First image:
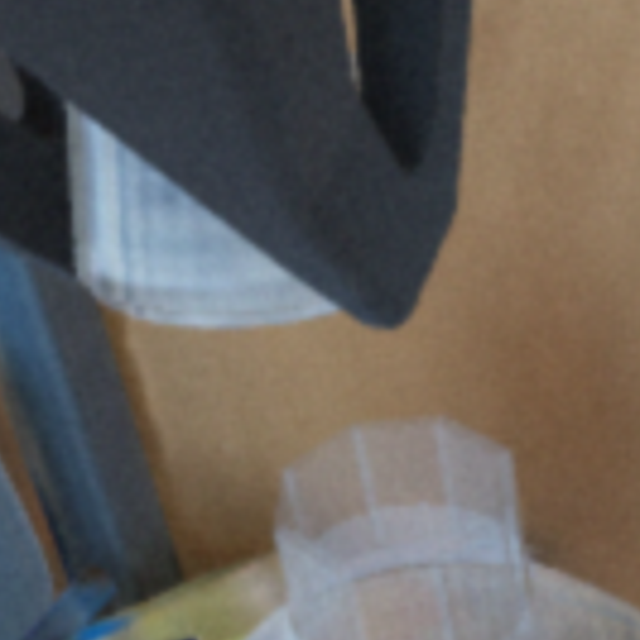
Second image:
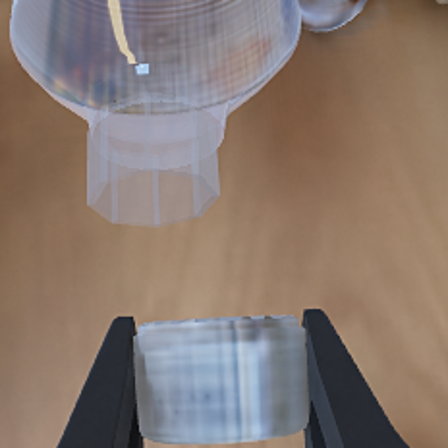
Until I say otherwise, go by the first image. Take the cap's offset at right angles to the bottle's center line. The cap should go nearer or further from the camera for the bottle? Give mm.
Nearer, 4.1 mm.
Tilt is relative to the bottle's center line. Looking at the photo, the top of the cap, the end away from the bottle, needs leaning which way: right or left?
left
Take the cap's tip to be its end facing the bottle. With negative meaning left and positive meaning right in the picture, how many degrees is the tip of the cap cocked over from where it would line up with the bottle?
-10°
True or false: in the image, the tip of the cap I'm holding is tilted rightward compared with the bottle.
False
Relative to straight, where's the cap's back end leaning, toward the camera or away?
It's leaning away from the camera.
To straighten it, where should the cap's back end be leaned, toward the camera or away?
It should be leaned toward the camera.
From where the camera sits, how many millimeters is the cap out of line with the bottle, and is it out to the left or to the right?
9.5 mm, to the left
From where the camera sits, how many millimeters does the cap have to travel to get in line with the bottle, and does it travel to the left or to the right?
9.5 mm, to the right
